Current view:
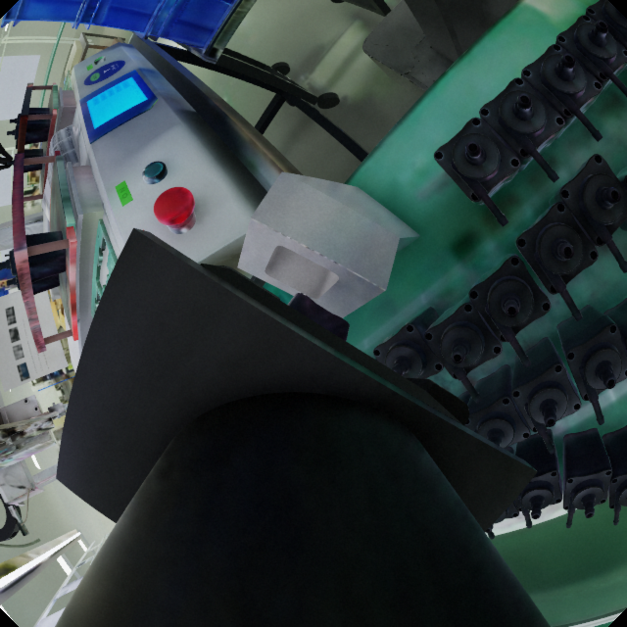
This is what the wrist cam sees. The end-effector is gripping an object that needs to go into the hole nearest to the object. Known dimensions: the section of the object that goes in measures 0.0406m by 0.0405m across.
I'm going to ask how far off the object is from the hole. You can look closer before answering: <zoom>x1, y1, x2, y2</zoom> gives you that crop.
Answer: <zoom>230, 200, 450, 420</zoom>
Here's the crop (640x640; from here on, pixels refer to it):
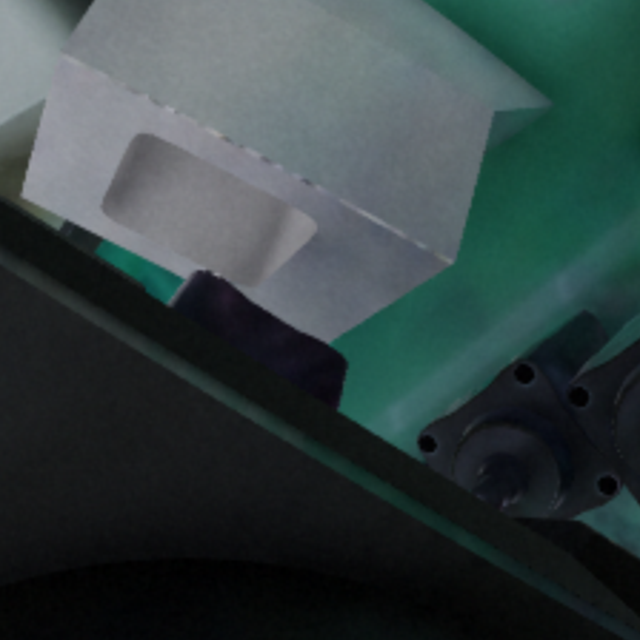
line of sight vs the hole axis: 61°

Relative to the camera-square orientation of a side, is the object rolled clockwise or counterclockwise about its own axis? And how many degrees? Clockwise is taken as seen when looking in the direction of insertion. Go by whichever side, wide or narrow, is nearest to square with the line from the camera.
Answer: clockwise, 9°
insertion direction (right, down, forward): [0.34, -0.85, 0.40]

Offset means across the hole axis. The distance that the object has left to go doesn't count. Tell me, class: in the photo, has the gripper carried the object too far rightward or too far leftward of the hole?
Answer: It has carried it too far rightward.
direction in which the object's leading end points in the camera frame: [0.29, -0.60, 0.75]
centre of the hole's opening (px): (201, 217)
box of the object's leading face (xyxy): [127, 259, 358, 456]
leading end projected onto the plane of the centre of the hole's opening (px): (281, 251)
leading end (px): (235, 365)

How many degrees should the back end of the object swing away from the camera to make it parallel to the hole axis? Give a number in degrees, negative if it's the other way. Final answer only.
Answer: 25

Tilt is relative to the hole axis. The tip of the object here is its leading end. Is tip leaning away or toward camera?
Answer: away
